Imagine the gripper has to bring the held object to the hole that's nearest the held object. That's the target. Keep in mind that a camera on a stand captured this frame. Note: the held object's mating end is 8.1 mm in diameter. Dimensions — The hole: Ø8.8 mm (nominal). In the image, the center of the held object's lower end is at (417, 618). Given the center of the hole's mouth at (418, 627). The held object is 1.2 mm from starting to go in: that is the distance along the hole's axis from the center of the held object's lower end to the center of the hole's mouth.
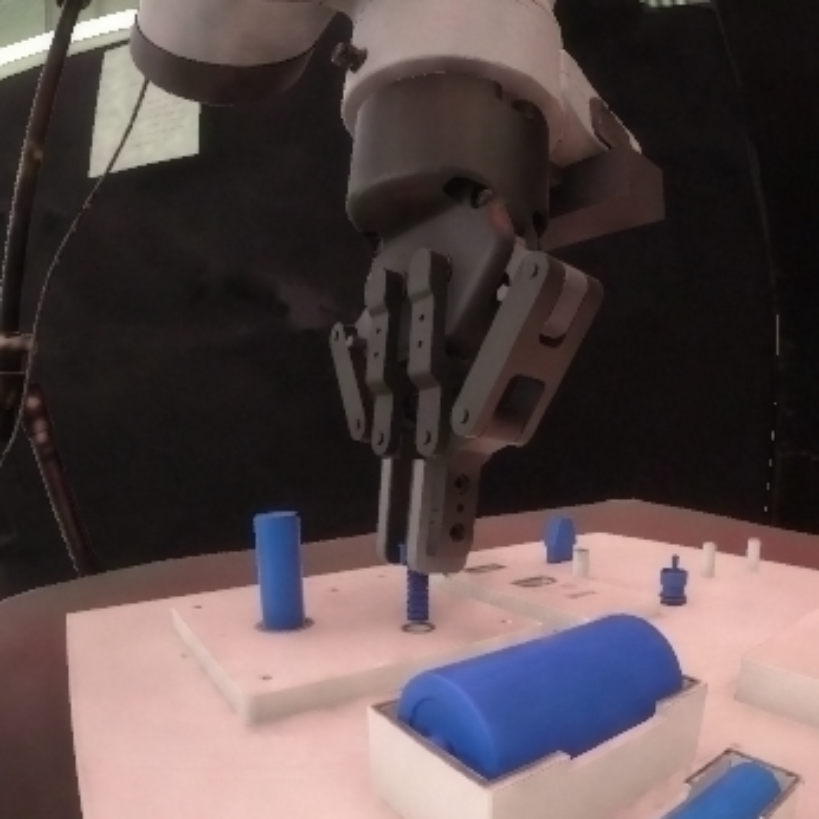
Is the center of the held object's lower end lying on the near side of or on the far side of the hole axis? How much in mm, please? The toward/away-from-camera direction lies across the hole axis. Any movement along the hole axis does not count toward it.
Hard to tell from this view: probably between 1.0 mm to the near side and 11.0 mm to the far side. A closer look or another angle would help.
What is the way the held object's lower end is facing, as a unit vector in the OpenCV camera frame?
[0.01, 0.98, 0.19]
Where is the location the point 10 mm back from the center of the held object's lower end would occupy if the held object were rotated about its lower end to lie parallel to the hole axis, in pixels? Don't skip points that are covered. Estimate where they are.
(417, 592)
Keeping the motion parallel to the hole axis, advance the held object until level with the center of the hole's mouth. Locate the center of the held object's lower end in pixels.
(417, 621)
